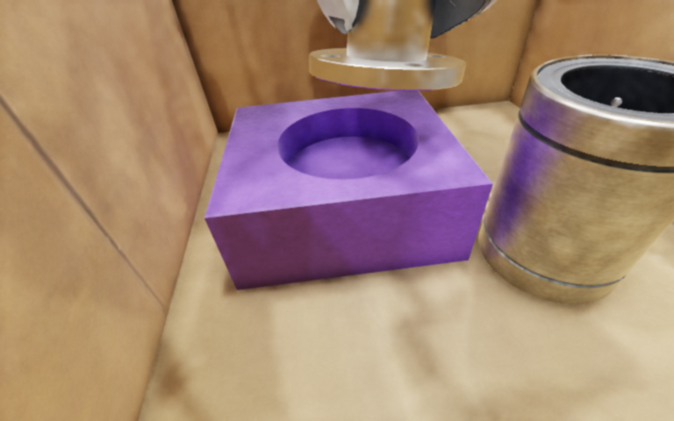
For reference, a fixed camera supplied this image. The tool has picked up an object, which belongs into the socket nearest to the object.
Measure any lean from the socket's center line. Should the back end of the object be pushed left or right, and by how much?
Left, 5°

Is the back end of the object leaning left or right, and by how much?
Right, 5°

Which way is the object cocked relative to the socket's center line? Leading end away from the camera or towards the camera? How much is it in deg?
Towards, 10°

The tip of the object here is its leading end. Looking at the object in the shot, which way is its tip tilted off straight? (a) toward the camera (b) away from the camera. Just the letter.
a

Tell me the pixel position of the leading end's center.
(384,74)

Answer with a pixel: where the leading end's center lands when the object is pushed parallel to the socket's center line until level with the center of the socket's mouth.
(382,137)

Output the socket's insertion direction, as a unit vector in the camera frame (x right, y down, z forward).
[0.06, 0.75, 0.66]

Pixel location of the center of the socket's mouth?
(347,137)

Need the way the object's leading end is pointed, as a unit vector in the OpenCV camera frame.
[-0.04, 0.85, 0.53]

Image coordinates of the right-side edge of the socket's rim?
(418,136)

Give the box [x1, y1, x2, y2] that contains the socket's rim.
[277, 108, 418, 179]

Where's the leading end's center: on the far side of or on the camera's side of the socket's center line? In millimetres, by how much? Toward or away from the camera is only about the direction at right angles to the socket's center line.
0 mm

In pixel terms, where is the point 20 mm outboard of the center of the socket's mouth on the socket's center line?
(345,91)
